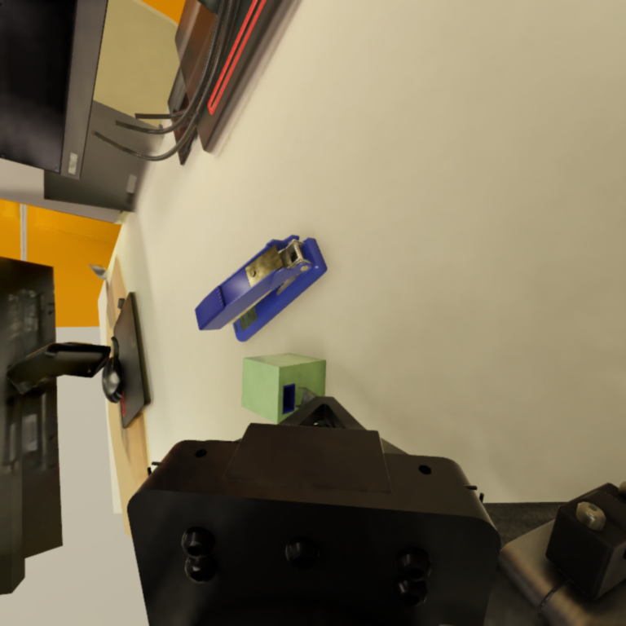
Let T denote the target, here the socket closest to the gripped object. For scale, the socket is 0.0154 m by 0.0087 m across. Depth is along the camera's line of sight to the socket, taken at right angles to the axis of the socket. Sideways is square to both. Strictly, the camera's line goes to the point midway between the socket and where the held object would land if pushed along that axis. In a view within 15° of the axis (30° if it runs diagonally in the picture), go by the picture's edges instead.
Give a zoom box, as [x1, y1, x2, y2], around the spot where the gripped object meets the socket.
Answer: [250, 340, 350, 440]
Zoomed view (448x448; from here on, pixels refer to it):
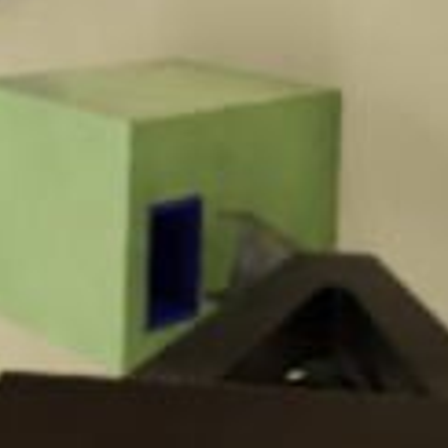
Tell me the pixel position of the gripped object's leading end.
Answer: (222, 252)
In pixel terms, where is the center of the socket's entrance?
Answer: (174, 262)
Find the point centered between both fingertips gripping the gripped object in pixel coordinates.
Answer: (332, 333)
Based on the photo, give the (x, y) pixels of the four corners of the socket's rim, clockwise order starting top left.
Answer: (152, 214), (199, 204), (195, 309), (149, 323)
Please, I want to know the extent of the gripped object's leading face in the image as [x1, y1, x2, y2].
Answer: [196, 210, 248, 294]
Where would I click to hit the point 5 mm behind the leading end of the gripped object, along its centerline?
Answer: (244, 267)
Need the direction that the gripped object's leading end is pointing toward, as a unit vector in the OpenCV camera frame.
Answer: [-0.64, -0.19, 0.75]
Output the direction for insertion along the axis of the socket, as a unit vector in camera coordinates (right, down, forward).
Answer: [-0.72, -0.03, 0.70]
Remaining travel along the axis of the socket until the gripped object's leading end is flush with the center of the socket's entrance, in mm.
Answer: 7.6 mm
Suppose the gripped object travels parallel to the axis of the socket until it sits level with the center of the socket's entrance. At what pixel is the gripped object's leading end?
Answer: (186, 239)
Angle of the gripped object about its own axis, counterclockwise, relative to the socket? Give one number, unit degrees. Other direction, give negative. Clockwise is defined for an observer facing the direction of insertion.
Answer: -8
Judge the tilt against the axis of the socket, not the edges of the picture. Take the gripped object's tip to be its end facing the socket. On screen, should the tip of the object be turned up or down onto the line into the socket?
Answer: down
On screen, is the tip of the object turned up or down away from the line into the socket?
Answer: up
